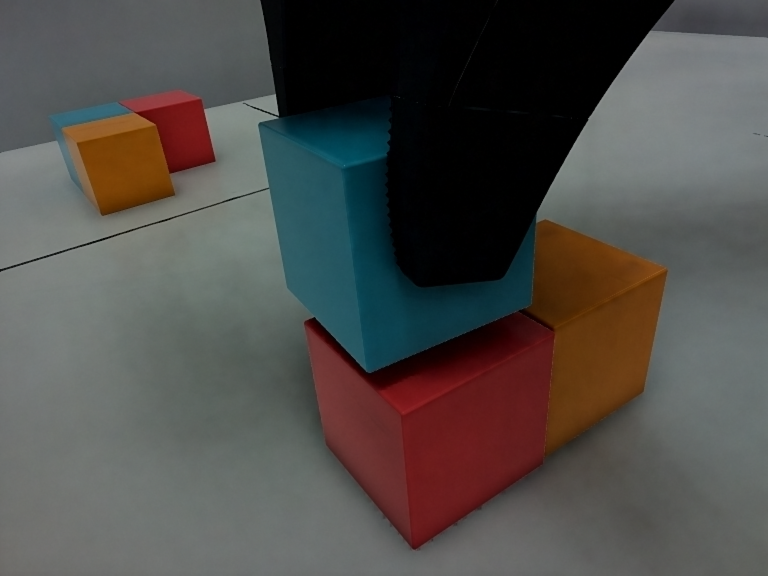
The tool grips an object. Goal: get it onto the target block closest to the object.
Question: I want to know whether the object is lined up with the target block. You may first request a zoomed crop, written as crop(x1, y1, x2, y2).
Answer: crop(230, 20, 680, 470)
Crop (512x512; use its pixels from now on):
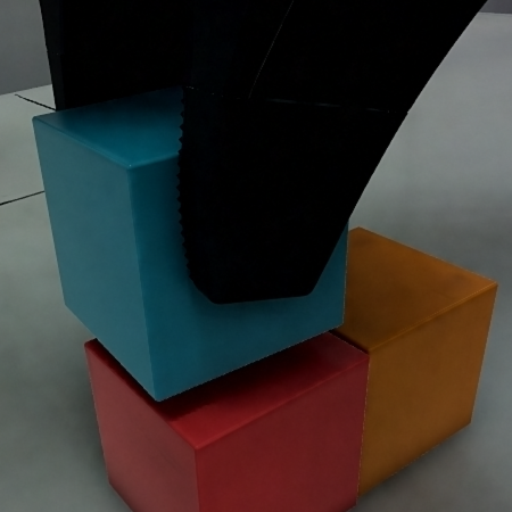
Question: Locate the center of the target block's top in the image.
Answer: (220, 348)
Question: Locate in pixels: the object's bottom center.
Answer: (196, 315)
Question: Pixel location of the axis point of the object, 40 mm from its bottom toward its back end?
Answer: (181, 110)
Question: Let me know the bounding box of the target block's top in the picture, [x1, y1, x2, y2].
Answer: [80, 277, 373, 450]
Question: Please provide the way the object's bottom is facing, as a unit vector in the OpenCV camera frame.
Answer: [0.08, 0.87, 0.49]
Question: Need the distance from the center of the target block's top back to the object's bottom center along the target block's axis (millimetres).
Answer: 5 mm
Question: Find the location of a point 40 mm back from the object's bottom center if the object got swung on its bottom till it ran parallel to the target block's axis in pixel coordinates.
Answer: (181, 111)
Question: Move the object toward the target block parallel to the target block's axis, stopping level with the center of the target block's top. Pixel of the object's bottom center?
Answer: (197, 335)
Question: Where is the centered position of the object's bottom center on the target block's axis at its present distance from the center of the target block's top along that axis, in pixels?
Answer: (219, 327)
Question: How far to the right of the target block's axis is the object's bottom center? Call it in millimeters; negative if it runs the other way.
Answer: -4
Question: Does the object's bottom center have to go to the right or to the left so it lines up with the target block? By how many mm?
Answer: Right, 4 mm
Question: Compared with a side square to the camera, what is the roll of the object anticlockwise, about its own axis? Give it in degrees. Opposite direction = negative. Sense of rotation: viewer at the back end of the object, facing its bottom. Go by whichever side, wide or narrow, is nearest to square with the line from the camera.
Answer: 30
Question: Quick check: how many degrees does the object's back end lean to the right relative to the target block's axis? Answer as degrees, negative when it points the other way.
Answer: 0
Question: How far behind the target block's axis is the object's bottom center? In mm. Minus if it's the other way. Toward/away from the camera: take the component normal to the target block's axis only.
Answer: 5
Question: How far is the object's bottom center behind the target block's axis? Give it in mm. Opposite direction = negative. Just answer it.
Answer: 5
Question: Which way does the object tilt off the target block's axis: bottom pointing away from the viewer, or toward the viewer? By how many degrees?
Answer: Toward, 1 deg
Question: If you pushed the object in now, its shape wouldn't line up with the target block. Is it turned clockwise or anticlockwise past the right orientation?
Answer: It's turned clockwise past it.
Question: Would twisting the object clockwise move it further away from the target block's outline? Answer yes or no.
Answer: Yes
